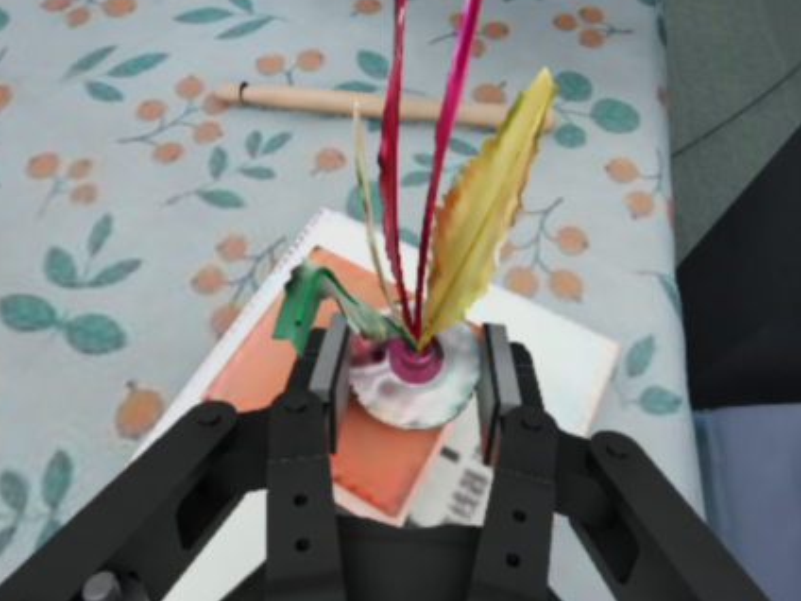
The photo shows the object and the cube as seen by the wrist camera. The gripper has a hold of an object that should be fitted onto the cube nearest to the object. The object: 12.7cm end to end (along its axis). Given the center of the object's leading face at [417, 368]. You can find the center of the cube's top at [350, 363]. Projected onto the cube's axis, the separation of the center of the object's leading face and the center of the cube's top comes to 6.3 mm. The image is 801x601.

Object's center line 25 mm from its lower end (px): [420, 341]
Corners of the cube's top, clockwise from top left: [315, 241], [494, 331], [395, 520], [196, 398]
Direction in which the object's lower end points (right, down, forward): [-0.02, 0.46, 0.89]
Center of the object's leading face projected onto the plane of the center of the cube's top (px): [416, 375]
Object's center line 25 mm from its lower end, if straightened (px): [420, 337]

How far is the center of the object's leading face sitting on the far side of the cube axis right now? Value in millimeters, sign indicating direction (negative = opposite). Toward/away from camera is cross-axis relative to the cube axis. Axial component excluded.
-5.4

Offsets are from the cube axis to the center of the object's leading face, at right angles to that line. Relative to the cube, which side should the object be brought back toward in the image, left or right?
Left

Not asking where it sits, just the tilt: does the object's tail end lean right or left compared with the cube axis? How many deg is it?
0°

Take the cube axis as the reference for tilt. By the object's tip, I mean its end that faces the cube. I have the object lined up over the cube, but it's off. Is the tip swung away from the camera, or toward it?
Away from the camera.
